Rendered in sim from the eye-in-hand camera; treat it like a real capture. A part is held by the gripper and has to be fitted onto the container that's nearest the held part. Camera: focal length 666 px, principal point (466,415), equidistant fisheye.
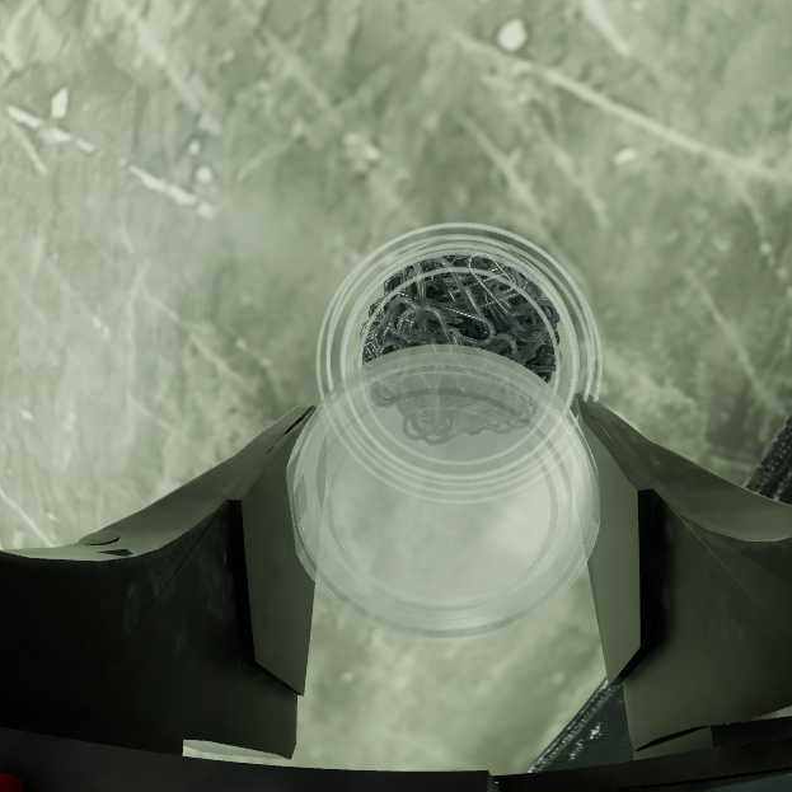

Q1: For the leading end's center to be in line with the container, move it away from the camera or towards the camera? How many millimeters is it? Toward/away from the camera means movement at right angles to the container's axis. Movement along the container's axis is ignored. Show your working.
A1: Leading end at (443,489), container at (458,370)
Gap along the axis ≈ 10.8 mm
Pushed straight on, it lands at (445,470)
Its miss has a component of 101.0 px away from the camera
Scale that way ≈ 4.62 px/mm
Offset = 101.0 / 4.62 = 21.9 mm
Final answer: Towards, 21.9 mm
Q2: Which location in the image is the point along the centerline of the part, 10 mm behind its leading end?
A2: (441,512)
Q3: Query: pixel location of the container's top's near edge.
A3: (473,250)
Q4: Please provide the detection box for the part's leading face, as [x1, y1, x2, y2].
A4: [297, 343, 590, 610]
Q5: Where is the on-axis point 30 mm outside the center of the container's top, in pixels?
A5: (453,409)
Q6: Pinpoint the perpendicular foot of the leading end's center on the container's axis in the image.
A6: (456,382)
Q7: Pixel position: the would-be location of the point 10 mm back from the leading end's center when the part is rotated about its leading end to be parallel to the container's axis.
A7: (440,509)
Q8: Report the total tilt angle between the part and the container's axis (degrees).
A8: 3 degrees
